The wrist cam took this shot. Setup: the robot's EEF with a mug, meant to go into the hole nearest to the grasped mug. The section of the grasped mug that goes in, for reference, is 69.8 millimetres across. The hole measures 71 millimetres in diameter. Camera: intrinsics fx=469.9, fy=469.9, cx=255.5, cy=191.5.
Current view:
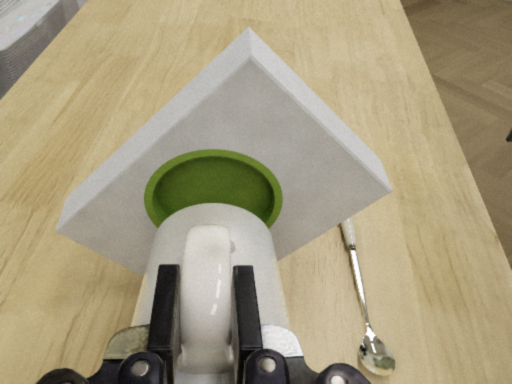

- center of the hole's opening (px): (214, 203)
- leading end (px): (213, 245)
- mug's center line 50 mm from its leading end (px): (211, 318)
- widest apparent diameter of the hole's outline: 122 px
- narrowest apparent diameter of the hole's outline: 87 px
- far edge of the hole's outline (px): (213, 243)
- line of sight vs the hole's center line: 44.5 degrees
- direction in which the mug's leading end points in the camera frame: [-0.05, -0.63, 0.77]
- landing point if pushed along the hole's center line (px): (214, 222)
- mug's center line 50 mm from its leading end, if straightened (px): (212, 322)
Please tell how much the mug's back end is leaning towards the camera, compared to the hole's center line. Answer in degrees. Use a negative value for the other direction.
+3.9
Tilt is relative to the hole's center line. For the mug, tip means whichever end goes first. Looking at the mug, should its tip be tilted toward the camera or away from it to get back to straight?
toward
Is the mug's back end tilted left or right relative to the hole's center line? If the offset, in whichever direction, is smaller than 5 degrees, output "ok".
ok
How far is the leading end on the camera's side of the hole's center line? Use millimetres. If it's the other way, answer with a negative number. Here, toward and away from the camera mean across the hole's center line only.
-16.4
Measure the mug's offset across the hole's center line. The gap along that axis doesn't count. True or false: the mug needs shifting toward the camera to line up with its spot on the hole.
True
